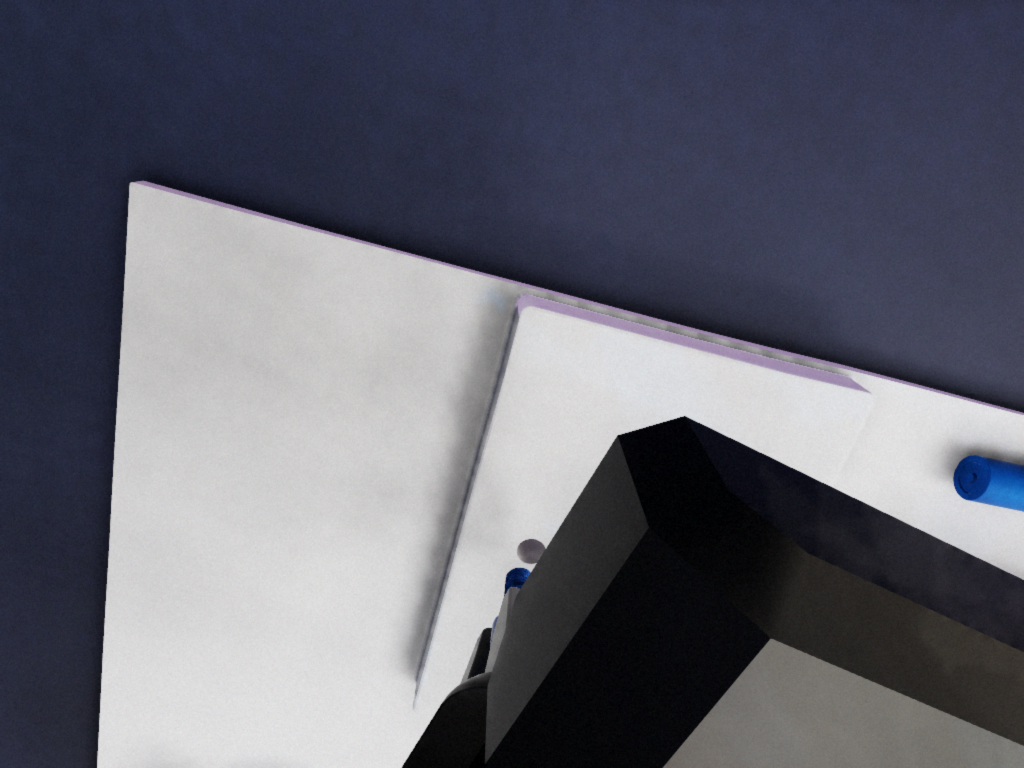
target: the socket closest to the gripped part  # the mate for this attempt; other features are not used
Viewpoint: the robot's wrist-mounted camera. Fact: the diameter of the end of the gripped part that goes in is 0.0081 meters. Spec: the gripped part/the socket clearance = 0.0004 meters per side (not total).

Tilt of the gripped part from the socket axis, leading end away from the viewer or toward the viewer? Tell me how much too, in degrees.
Toward, 1 degree
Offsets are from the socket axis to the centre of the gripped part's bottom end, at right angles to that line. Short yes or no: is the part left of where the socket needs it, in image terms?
Yes
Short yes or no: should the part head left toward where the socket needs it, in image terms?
No
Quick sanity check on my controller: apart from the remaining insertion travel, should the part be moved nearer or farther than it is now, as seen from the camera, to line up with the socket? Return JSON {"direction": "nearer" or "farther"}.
{"direction": "farther"}
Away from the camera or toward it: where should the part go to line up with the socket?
Away from it
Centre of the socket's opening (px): (531,551)
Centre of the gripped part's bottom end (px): (519,577)
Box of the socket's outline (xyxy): [516, 539, 545, 563]
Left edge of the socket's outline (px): (516,552)
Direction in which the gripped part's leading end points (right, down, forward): [0.06, -0.37, 0.93]
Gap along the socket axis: 13.9 mm
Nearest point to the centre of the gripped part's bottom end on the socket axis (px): (532,579)
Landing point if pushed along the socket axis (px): (518,550)
